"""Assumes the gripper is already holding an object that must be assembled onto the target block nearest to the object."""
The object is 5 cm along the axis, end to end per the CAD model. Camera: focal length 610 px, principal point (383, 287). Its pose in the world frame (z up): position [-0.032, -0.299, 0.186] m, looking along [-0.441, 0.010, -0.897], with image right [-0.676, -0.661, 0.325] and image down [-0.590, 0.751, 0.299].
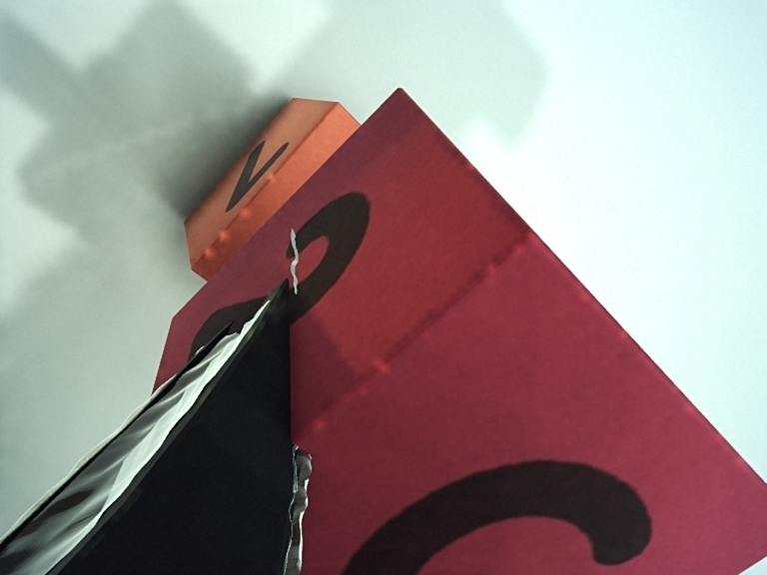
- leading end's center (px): (392, 305)
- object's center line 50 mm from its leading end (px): (480, 570)
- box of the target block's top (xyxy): [188, 99, 478, 388]
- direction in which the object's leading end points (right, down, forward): [-0.16, -0.48, 0.86]
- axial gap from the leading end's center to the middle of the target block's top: 45.7 mm
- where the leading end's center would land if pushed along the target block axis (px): (325, 241)
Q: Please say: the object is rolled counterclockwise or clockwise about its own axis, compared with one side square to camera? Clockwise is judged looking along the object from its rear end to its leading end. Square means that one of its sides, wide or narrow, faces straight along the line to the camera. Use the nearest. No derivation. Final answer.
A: counterclockwise
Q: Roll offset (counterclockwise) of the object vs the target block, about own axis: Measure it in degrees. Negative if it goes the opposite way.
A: 1
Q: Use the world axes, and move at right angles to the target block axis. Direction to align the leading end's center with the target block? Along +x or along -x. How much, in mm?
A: -x, 5.8 mm
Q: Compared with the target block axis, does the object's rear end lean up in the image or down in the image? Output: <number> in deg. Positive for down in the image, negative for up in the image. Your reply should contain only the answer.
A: 11
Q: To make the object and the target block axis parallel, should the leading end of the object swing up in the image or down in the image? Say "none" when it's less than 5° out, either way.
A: down
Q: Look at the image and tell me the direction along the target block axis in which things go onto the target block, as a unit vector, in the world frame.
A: [0.00, 0.00, -1.00]
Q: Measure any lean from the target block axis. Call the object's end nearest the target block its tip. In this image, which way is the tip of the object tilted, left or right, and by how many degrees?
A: Right, 10 degrees
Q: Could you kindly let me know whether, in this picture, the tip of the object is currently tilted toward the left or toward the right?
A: The tip is tilted toward the right.
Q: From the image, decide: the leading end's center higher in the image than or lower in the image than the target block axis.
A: higher
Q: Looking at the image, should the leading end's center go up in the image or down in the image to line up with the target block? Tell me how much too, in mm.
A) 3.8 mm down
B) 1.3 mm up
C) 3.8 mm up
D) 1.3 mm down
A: A
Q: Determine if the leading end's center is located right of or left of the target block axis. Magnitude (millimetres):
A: left, 4.5 mm
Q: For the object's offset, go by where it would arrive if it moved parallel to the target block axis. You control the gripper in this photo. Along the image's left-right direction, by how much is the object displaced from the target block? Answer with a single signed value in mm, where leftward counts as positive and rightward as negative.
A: +4.5 mm
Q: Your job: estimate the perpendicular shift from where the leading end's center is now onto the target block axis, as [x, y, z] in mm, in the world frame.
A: [-5.8, -0.4, 0.0]
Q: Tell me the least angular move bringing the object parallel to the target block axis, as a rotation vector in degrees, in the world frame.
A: [14, 0, 0]
